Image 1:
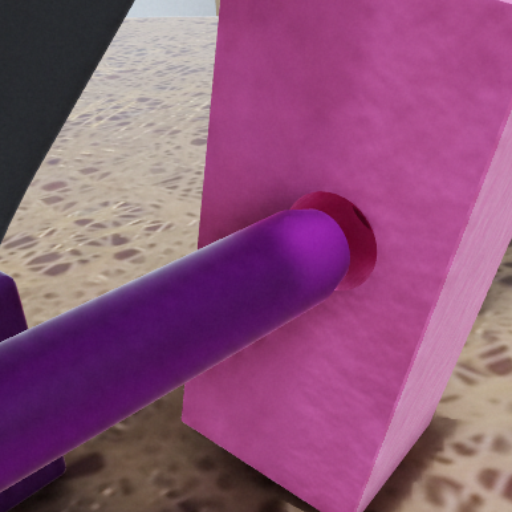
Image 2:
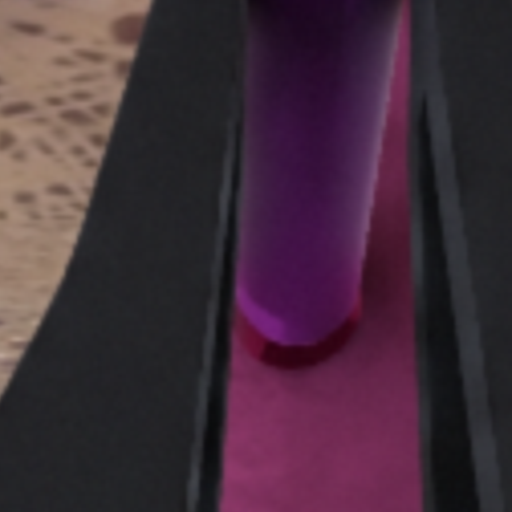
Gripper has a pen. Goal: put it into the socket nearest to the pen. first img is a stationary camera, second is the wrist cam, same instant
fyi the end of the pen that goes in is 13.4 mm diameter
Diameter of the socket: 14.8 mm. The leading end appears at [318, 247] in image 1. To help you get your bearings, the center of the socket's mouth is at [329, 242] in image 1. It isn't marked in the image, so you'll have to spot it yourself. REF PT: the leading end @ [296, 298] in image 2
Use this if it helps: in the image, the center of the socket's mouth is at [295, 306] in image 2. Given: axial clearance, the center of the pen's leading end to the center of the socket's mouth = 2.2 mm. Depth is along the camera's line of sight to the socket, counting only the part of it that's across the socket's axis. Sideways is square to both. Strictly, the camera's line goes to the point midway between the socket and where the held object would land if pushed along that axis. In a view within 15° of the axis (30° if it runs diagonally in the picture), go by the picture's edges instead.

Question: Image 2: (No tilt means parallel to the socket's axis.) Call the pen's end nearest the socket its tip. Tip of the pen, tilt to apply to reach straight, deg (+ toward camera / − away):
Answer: 4°
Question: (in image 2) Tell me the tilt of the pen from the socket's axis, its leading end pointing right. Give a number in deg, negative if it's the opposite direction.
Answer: -9
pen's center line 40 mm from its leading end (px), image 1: [72, 377]
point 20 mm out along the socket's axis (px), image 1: [245, 308]
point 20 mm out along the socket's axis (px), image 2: [267, 225]
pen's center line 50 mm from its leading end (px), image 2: [316, 58]
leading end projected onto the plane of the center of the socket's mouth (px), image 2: [298, 306]
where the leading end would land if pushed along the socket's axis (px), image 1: [327, 241]
